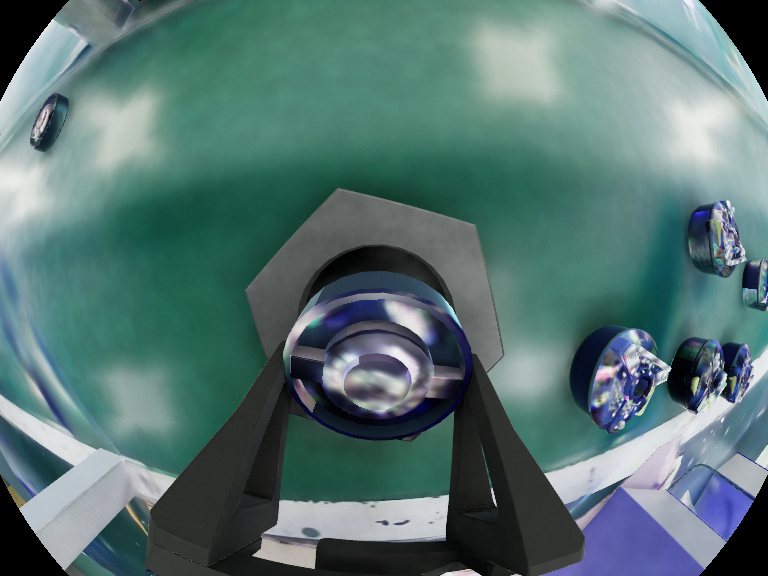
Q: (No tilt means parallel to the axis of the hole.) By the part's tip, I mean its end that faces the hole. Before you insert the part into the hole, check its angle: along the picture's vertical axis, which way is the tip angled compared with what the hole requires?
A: Up
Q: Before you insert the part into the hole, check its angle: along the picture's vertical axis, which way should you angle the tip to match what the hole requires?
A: Down
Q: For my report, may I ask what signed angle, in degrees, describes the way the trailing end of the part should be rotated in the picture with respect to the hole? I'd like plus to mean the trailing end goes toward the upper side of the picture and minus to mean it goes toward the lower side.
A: +16.0°
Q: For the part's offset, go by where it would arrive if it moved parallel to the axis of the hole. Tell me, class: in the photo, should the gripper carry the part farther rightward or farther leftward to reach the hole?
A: It should carry it farther leftward.
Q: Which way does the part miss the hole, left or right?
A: right
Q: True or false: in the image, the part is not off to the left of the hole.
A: True
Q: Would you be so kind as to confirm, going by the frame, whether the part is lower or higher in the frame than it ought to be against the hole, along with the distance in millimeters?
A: Lower, 7.2 mm
